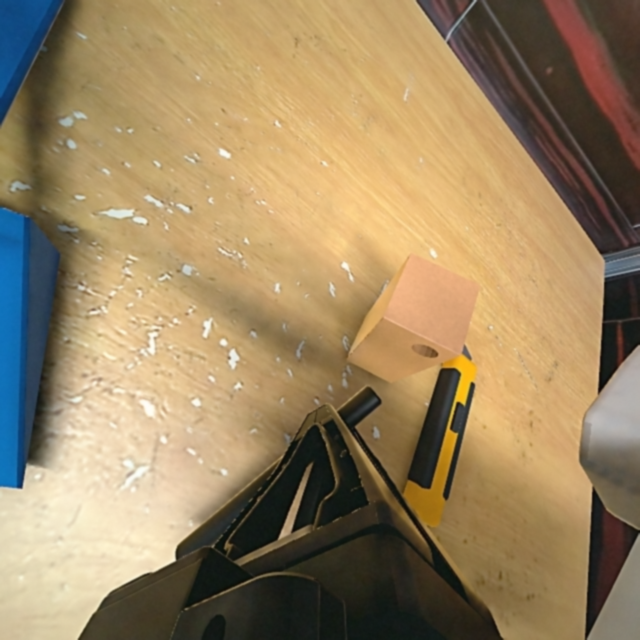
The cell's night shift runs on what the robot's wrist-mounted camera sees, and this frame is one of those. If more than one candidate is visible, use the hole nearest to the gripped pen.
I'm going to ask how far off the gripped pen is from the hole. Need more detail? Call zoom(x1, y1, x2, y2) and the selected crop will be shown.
zoom(340, 310, 490, 460)
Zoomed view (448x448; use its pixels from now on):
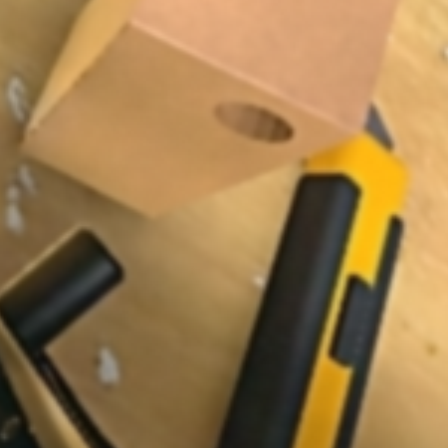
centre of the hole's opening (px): (252, 122)
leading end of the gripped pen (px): (106, 248)
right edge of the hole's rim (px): (293, 137)
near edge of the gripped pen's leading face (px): (102, 243)
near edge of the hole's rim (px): (260, 106)
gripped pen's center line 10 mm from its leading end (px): (59, 288)
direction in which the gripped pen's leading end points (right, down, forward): [0.77, -0.64, 0.03]
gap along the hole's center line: 28.5 mm
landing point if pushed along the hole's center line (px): (165, 99)

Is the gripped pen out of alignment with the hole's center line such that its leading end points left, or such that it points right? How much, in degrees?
28 degrees right

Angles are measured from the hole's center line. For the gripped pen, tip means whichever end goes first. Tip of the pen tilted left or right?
Right

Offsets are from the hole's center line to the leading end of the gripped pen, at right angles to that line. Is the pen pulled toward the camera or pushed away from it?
pushed

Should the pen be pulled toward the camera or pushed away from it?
pulled

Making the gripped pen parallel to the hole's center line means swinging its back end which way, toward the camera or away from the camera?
toward

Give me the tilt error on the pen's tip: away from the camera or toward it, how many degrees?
Toward the camera, 11°
